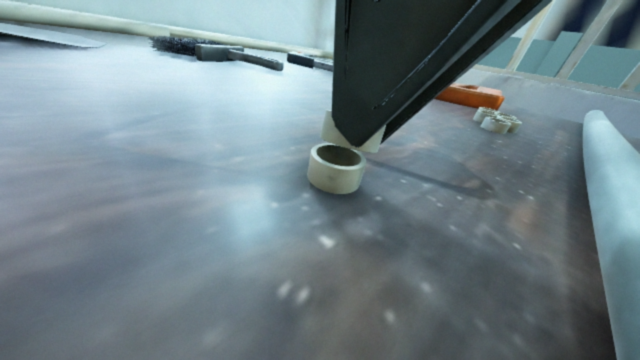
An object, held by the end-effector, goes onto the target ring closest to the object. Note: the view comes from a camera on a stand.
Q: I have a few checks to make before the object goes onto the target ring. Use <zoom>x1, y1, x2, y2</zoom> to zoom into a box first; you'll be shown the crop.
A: <zoom>290, 100, 400, 210</zoom>
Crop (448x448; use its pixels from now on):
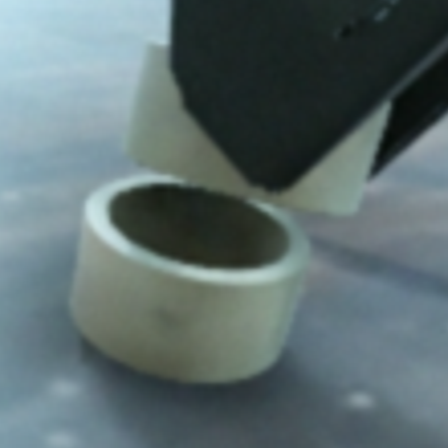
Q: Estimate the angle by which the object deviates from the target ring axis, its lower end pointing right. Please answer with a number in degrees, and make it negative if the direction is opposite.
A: -2
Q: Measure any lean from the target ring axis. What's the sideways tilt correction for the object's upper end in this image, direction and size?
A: Left, 2°
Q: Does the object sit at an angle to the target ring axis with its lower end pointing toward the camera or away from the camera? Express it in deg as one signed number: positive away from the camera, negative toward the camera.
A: -15
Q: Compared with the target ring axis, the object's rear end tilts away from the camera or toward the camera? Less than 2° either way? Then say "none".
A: away
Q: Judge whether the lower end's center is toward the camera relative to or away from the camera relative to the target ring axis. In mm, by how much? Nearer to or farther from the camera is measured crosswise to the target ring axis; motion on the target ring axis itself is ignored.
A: 1 mm toward
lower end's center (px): (236, 180)
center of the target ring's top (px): (199, 223)
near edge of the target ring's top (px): (184, 276)
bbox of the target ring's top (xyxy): [84, 174, 311, 283]
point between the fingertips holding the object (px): (212, 77)
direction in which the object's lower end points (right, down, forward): [-0.24, 0.92, 0.30]
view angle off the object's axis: 83°
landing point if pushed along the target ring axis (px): (223, 232)
